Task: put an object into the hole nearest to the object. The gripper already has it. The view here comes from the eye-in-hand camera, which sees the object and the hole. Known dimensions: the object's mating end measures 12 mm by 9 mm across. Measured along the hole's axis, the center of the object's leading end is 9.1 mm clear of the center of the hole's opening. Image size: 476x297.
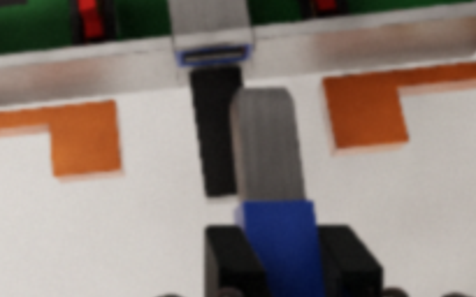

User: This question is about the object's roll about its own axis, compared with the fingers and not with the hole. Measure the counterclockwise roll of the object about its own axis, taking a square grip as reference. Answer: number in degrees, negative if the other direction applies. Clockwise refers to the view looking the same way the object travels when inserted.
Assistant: 0
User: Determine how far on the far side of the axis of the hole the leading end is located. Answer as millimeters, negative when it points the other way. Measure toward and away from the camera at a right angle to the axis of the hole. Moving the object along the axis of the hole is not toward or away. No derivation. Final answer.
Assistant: -2.1
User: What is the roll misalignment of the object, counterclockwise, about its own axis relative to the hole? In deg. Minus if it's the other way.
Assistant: -9
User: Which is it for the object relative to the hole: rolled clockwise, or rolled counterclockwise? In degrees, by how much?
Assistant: Clockwise, 9°
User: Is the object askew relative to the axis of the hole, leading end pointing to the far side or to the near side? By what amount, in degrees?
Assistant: Far side, 2°
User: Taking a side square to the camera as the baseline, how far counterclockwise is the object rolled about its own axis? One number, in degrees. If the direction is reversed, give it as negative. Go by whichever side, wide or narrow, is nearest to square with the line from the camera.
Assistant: -12
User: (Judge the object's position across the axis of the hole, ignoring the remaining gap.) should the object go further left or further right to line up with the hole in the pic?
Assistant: further left
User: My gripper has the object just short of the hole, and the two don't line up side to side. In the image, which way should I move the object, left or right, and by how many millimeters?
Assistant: Left, 8.4 mm
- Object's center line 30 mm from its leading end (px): [276, 242]
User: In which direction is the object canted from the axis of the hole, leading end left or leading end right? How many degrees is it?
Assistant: Right, 3°
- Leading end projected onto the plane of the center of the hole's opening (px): [252, 49]
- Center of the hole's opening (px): [214, 56]
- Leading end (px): [259, 90]
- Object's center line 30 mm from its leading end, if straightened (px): [284, 242]
